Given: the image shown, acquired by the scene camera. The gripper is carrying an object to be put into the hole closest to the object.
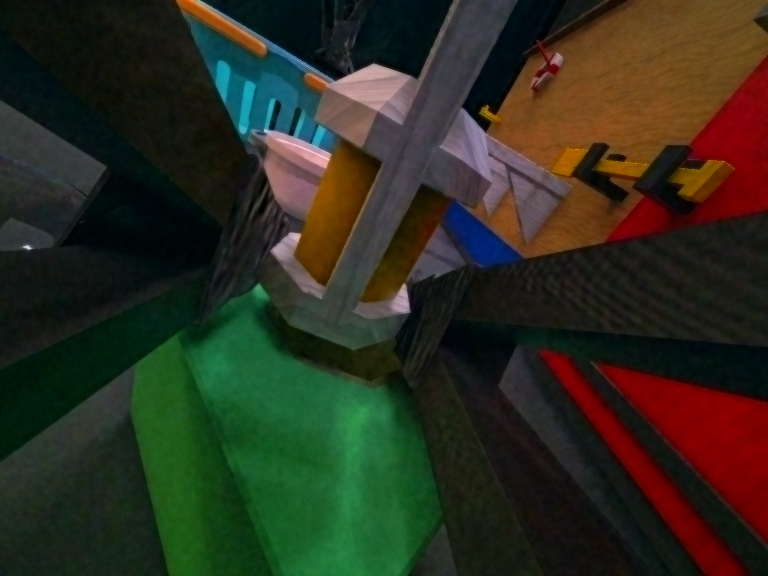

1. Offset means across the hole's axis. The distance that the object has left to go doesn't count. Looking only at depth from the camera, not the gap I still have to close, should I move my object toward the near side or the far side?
Toward the far side.
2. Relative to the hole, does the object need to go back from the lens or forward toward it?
Back from the lens, 7 mm.
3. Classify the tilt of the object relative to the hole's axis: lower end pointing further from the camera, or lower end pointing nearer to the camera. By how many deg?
nearer, 1 degree
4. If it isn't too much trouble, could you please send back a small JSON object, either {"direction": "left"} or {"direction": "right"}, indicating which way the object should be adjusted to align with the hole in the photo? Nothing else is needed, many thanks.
{"direction": "right"}
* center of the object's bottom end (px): (334, 298)
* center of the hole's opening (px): (348, 321)
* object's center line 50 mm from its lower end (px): (454, 48)
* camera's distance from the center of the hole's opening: 7.6 cm
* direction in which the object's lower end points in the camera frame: [-0.45, 0.80, 0.40]
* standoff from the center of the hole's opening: 8 mm
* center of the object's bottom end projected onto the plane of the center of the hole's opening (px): (321, 326)
